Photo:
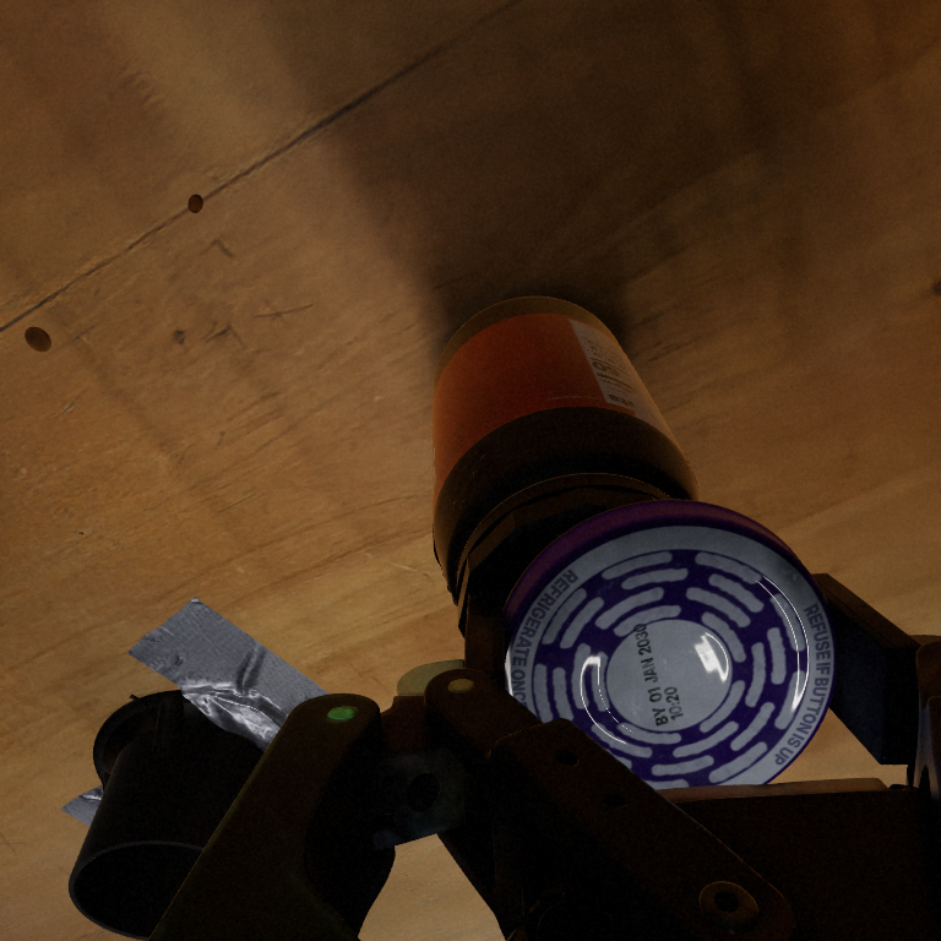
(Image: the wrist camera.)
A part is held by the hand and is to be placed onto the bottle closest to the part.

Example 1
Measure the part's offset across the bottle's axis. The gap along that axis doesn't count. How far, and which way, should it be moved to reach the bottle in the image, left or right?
11.2 mm left
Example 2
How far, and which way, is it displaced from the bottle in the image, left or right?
11.2 mm right
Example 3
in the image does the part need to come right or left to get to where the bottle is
left
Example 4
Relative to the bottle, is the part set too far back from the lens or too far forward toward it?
Too far forward toward the lens, 1.8 mm.
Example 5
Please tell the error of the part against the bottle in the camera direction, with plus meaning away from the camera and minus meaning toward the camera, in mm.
-1.8 mm
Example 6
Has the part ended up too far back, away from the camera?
No
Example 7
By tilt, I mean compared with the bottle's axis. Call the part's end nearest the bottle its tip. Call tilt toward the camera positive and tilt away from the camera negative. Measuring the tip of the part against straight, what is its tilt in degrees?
-14°
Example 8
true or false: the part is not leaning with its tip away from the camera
false
